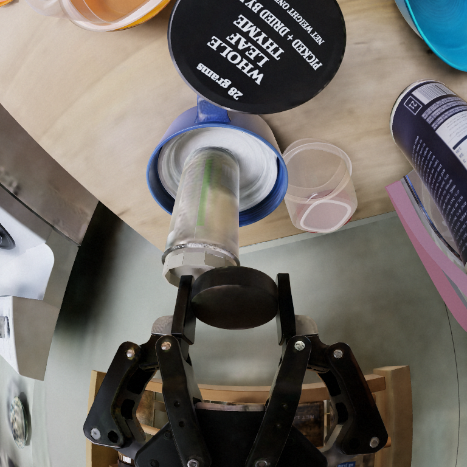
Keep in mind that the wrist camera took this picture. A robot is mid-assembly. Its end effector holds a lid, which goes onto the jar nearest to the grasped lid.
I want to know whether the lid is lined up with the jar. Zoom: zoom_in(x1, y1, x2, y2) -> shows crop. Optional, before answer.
zoom_in(130, 170, 370, 410)
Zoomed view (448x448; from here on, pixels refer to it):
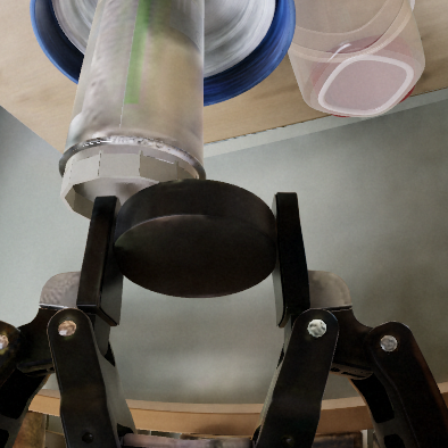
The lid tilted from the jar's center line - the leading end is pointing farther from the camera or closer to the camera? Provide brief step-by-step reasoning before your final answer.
If it were straight, the lid would be seen about 70° from end-on
It's seen about 56° from end-on
Its rear end leans 70 - 56 = 14° closer to the camera, so its leading end points farther from the camera
Answer: Farther
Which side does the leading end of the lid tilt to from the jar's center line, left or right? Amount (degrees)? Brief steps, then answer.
Leading end at [196, 230]
10 mm back along its center line: [195, 257]
If it were straight, that would be at [195, 260]
The difference has a component of 1.0 px left
At about 3.3 px/mm, that's 1.0 / 3.3 = 0.3 mm
Its rear end leans asin(0.3 / 10) = 2° that way, so its leading end points right
Answer: Right, 2°
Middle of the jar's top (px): [128, 206]
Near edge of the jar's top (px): [124, 175]
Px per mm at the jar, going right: 3.1
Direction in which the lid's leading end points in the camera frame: [0.02, -0.65, 0.76]
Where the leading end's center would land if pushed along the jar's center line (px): [196, 211]
